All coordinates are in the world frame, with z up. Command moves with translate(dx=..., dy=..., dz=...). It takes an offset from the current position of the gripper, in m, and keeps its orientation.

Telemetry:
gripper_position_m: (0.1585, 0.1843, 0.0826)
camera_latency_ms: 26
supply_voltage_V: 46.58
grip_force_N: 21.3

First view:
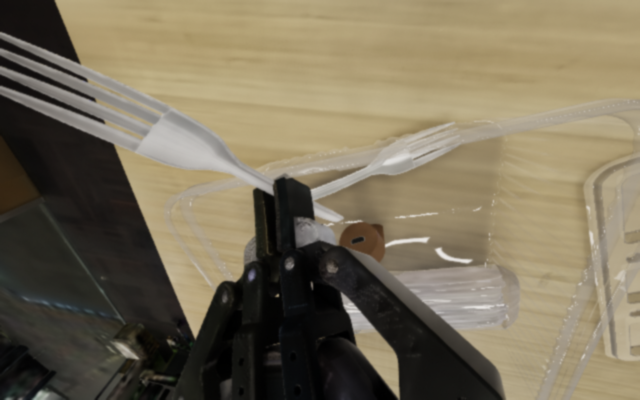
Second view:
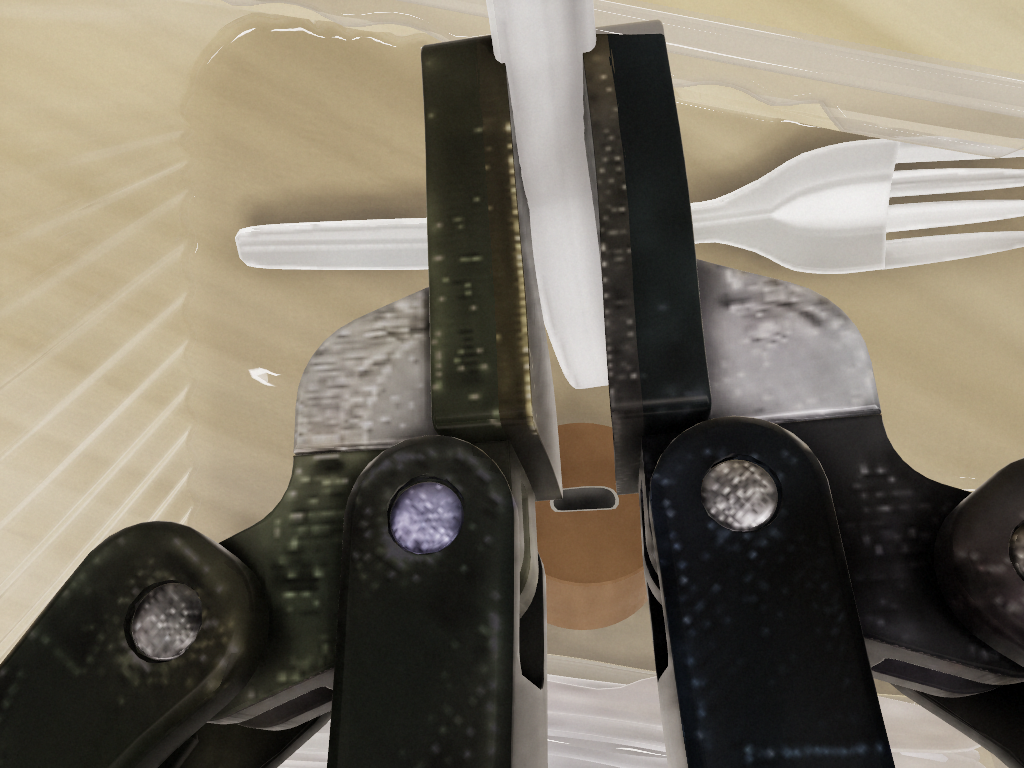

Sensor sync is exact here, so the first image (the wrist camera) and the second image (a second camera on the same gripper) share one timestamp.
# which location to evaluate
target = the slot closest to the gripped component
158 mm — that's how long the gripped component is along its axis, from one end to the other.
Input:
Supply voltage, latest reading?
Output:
46.58 V
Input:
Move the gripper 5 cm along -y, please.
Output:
translate(dx=0.0000, dy=-0.0500, dz=0.0000)
